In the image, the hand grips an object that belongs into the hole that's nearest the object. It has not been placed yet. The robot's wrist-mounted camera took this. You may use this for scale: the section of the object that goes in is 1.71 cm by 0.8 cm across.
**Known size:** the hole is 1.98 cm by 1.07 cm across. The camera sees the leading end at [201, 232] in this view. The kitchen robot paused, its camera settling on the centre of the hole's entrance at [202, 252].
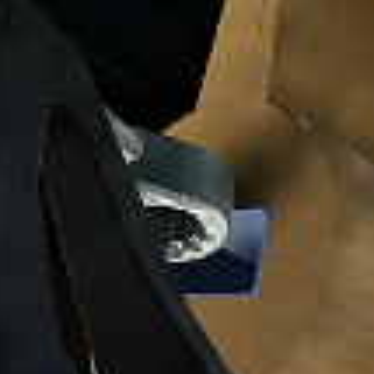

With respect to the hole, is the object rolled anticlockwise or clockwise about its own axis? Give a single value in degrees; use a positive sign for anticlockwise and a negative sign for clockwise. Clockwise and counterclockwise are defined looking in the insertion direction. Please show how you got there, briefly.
Across its leading end, its midline runs from [170, 241] to [232, 223]
Matched to the hole, that would run from [171, 232] to [231, 232]
So it's rolled about 14° anticlockwise
Final answer: 14

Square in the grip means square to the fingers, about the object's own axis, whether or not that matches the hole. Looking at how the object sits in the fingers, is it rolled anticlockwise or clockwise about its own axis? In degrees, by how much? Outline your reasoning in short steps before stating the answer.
Across its leading end, its midline runs from [170, 241] to [232, 223]
Square in the fingers, that would run from [170, 246] to [232, 218]
So it's rolled about 10° clockwise
Final answer: clockwise, 10°

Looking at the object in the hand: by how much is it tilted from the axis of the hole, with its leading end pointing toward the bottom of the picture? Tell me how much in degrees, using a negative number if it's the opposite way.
9

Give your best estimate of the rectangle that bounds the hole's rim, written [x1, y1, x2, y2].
[138, 208, 267, 295]

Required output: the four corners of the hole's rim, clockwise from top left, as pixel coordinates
[155, 215], [267, 208], [253, 292], [138, 295]

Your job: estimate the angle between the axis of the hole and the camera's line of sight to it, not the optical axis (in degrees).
45°

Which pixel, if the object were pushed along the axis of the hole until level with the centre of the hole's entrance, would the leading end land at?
[212, 238]

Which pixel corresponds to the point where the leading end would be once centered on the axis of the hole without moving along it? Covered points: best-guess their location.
[190, 246]
